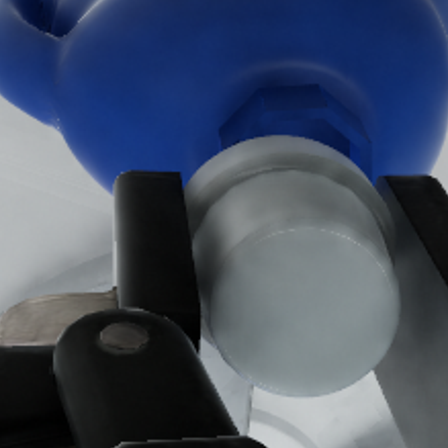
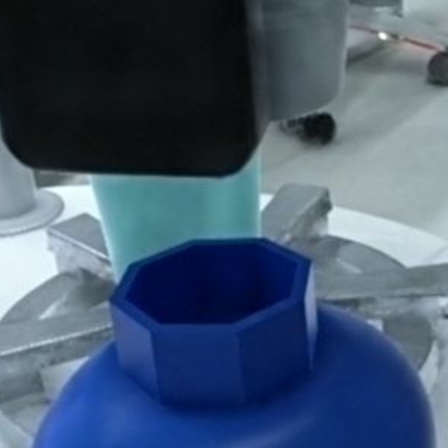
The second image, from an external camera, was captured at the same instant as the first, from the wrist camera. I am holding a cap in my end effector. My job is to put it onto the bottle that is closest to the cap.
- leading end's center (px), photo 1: (276, 240)
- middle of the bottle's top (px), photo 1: (298, 177)
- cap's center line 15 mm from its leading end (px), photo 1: (292, 283)
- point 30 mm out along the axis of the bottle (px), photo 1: (339, 292)
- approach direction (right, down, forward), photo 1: [0.01, -0.39, 0.92]
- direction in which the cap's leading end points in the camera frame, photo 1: [0.03, -0.23, 0.97]
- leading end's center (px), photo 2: (208, 80)
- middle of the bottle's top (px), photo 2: (211, 280)
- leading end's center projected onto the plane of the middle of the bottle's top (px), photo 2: (230, 254)
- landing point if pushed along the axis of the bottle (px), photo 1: (256, 173)
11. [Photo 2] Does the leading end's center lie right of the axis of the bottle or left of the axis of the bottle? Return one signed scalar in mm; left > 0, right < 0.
-2.1
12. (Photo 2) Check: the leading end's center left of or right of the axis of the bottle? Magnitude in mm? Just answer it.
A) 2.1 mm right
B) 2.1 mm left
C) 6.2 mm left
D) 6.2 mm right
A
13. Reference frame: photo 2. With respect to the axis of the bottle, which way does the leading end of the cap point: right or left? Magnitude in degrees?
9° left
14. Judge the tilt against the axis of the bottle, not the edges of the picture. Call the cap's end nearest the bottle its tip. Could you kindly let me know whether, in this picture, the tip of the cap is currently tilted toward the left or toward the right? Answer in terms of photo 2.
The tip is tilted toward the left.
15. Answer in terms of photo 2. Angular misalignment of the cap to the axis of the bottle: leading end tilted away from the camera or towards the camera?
away
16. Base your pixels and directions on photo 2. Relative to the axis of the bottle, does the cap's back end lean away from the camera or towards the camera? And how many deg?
2° towards
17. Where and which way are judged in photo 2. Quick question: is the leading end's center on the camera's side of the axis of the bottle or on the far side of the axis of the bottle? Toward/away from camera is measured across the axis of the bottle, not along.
far side
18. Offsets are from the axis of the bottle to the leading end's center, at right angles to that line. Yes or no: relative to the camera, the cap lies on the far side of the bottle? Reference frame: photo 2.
Yes
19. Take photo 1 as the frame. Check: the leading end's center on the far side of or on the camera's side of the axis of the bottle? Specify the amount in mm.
2.2 mm to the camera's side
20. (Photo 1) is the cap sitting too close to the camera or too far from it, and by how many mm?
too close to the camera, 2.2 mm
